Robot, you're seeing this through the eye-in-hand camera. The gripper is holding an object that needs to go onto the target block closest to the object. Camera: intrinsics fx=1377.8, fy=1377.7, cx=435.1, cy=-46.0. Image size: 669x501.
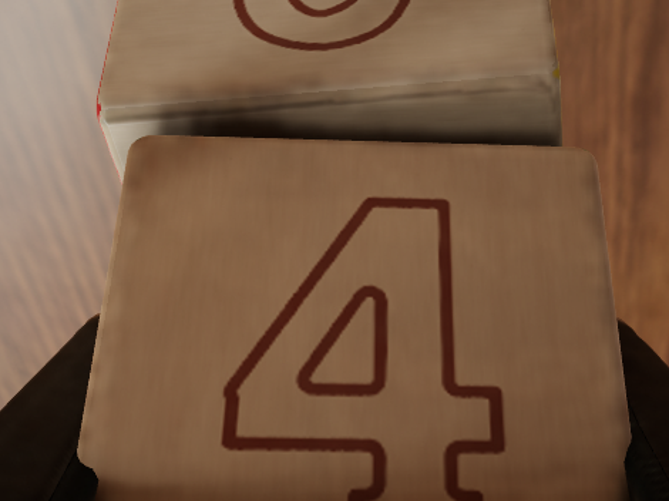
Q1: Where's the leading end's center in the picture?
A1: (358,263)

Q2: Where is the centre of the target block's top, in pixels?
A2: (353,234)

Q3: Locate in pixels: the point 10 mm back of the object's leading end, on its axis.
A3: (355,396)

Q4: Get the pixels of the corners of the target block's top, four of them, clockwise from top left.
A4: (87,111), (563,72), (573,337), (183,366)

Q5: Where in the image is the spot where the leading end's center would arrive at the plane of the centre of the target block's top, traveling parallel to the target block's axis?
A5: (358,248)

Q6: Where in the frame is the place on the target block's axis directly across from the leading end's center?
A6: (352,250)

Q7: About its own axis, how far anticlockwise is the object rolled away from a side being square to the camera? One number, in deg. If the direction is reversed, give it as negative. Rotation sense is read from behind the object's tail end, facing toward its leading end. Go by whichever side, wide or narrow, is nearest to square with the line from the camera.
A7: -1

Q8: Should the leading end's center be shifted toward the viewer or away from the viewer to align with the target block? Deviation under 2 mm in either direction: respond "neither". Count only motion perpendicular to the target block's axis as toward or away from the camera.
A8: neither

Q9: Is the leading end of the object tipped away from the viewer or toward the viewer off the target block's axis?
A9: toward

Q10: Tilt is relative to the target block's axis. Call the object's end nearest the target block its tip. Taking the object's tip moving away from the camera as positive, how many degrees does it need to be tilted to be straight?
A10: 4°

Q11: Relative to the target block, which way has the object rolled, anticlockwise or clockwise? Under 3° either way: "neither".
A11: clockwise

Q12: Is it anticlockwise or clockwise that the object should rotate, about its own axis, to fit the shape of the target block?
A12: anticlockwise

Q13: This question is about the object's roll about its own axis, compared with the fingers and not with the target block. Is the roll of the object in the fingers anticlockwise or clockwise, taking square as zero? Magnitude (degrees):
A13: 0°

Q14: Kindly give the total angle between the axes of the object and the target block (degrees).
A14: 4
